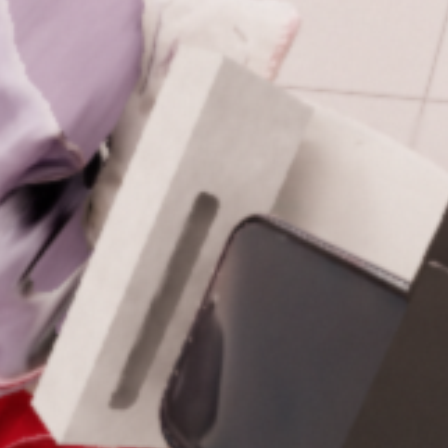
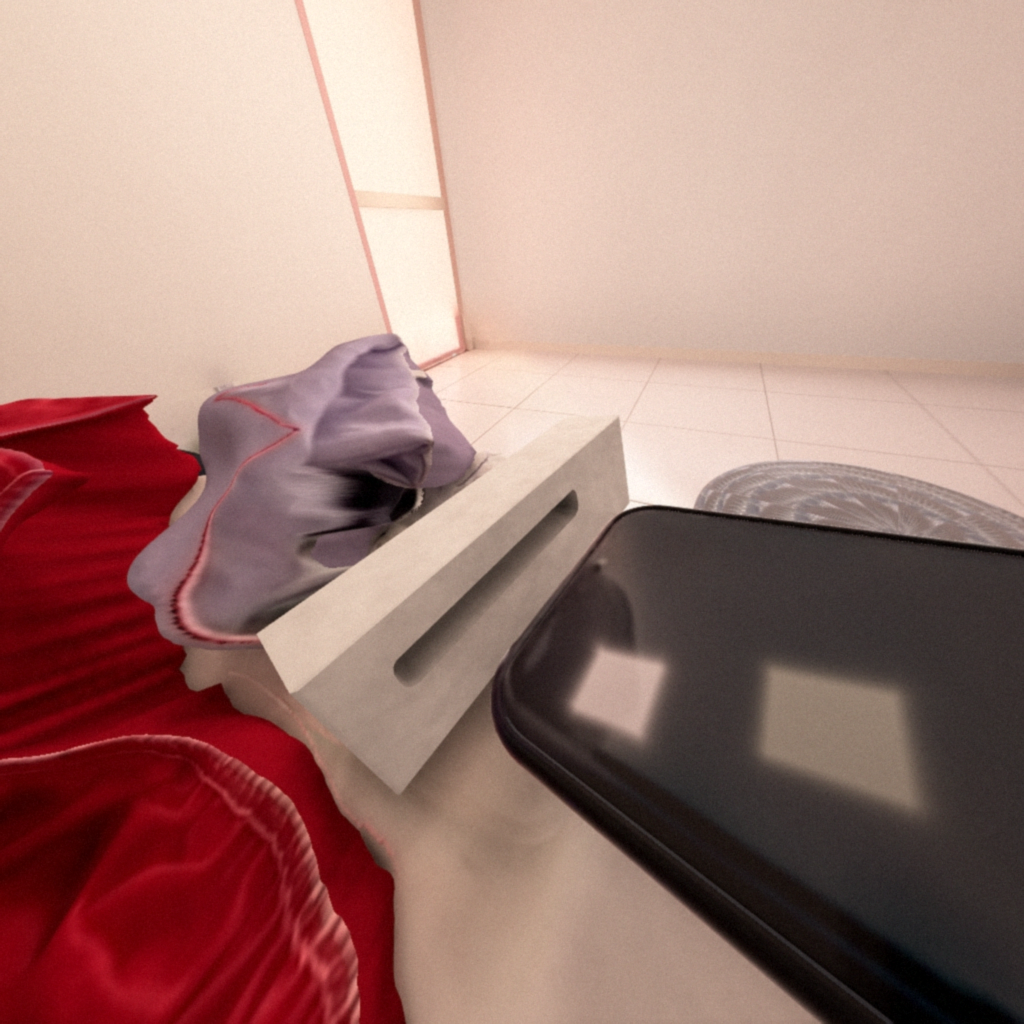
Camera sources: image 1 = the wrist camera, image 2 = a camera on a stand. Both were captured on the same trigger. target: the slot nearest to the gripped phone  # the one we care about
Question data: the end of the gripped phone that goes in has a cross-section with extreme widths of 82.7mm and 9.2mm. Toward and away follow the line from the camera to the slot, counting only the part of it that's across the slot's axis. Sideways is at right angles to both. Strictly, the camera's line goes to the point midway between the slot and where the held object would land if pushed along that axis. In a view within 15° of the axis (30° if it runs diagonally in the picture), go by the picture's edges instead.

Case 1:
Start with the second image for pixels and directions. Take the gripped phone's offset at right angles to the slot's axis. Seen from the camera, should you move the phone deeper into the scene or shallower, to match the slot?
Shallower
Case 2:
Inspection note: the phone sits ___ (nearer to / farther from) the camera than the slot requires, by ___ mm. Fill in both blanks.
Farther from, 4.9 mm
